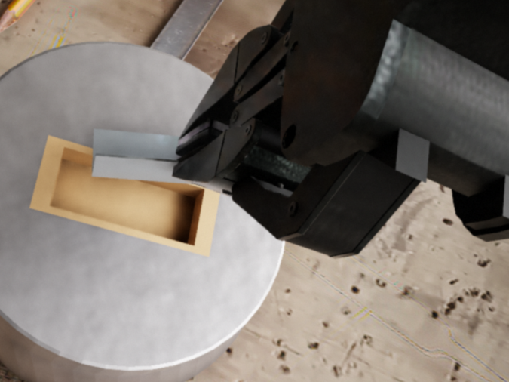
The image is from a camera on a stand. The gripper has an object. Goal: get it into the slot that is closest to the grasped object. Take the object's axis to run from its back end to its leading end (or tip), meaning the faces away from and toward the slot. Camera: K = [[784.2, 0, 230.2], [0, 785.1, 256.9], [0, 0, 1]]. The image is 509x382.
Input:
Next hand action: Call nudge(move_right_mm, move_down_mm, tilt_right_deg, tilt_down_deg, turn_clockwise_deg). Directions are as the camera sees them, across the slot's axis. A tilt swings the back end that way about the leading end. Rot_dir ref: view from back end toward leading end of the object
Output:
nudge(-7.2, 9.6, 7, 2, 10)
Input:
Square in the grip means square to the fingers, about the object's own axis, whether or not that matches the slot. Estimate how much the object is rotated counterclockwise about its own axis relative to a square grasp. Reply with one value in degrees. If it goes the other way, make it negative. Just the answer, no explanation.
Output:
10
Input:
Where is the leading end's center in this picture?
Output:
(162, 158)
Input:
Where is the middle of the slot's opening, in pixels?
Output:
(130, 197)
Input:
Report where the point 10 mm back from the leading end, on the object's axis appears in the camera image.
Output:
(167, 146)
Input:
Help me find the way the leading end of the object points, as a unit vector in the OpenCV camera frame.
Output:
[-0.24, 0.29, 0.93]
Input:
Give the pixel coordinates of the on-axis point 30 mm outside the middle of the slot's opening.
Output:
(152, 167)
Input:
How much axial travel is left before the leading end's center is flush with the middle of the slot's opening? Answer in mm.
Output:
15.4 mm
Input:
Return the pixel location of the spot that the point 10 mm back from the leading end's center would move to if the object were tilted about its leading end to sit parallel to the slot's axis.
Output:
(170, 147)
